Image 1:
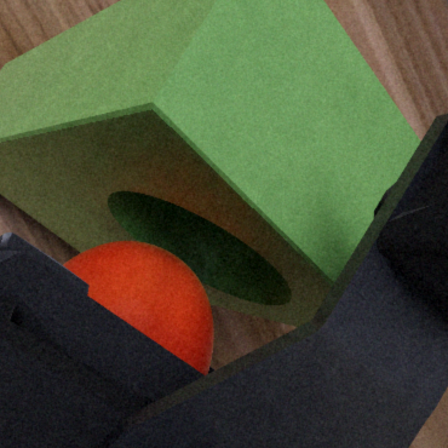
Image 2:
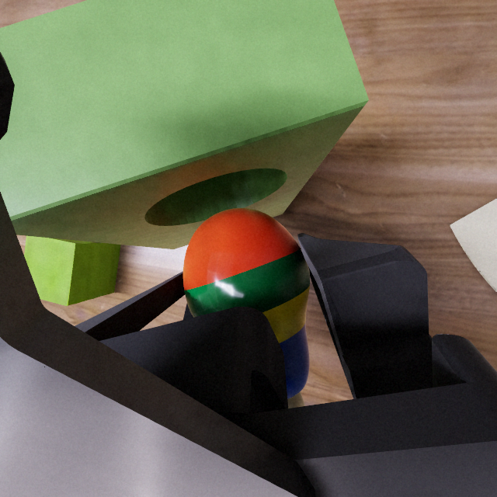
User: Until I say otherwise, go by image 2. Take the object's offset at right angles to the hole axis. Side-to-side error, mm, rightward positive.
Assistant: 1 mm
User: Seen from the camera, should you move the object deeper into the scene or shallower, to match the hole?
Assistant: Shallower
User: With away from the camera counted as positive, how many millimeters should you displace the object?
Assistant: -13 mm
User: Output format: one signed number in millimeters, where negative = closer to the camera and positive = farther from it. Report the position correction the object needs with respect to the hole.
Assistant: -13
